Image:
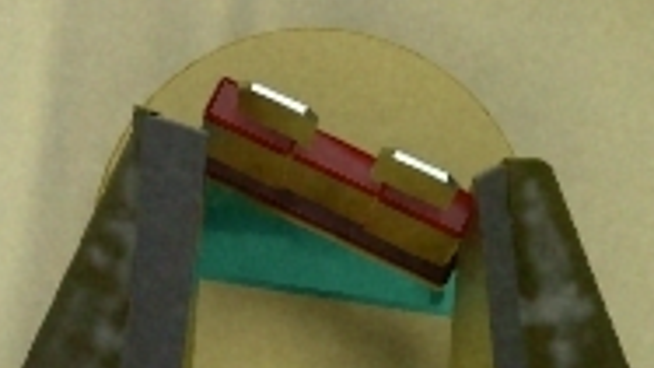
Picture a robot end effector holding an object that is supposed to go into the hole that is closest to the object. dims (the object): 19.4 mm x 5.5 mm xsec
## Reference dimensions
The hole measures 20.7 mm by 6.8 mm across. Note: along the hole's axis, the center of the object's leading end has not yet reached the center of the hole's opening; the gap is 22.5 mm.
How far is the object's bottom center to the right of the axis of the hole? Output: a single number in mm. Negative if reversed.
-1
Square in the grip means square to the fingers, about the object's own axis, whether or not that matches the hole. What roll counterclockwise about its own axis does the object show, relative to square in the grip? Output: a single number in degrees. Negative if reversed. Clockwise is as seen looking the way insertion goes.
-21
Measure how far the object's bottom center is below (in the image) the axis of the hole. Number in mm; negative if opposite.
0
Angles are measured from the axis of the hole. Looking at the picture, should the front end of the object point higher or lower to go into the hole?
higher
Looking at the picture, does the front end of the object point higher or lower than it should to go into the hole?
lower
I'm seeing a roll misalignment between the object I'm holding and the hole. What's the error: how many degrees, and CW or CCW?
17° CW
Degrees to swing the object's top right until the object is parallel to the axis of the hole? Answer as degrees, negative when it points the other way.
0
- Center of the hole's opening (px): [316, 244]
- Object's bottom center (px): [329, 195]
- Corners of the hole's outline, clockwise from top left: [190, 180], [454, 221], [442, 307], [176, 267]
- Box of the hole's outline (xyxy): [176, 180, 454, 307]
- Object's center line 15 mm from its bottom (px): [345, 147]
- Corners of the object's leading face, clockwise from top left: [217, 98], [475, 221], [442, 293], [182, 169]
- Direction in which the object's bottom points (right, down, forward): [-0.10, 0.23, 0.97]
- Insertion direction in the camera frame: [-0.10, 0.20, 0.98]
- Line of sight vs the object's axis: 12°
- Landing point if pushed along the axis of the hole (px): [309, 243]
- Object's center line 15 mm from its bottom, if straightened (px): [345, 155]
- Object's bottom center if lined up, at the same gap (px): [337, 196]
